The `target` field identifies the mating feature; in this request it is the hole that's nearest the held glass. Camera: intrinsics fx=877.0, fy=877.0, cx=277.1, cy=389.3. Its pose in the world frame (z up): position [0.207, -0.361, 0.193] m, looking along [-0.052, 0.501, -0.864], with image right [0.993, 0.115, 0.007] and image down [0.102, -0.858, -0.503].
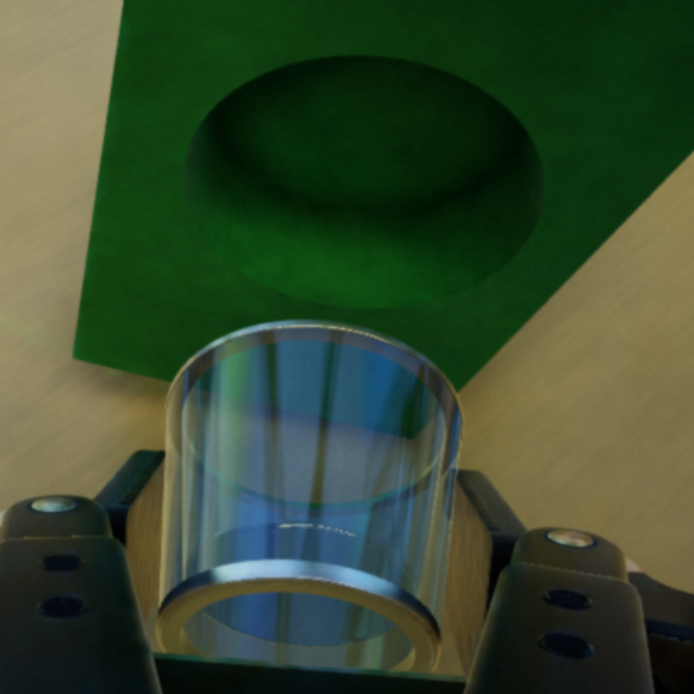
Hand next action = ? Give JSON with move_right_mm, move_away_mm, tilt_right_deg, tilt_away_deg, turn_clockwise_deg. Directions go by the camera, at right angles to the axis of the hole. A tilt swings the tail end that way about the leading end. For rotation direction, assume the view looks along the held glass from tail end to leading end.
{"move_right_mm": 3.8, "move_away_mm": -29.2, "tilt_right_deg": -2, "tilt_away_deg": 12, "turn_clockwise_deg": 0}
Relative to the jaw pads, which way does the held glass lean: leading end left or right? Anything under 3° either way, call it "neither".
neither
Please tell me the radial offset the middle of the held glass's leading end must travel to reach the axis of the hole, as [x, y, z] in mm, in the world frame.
[3.6, 0.0, 29.2]
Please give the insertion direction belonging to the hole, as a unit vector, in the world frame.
[0.00, 1.00, 0.00]
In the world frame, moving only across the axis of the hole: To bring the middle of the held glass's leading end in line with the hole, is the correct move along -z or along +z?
+z
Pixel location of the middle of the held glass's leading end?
[313, 426]
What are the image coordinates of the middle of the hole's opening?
[359, 203]
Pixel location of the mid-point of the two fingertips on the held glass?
[307, 513]
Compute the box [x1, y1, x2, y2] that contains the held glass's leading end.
[166, 317, 463, 511]
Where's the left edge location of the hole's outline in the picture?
[184, 188]
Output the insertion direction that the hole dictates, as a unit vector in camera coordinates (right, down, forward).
[0.11, -0.86, 0.50]
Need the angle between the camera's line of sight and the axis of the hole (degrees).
48°
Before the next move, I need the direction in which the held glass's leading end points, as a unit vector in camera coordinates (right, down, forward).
[0.08, -0.74, 0.67]
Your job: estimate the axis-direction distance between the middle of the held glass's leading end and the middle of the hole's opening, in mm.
23.3 mm
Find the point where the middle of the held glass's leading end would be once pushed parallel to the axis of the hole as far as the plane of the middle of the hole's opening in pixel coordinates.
[325, 312]
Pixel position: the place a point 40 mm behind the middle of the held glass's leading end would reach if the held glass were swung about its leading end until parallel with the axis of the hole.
[287, 669]
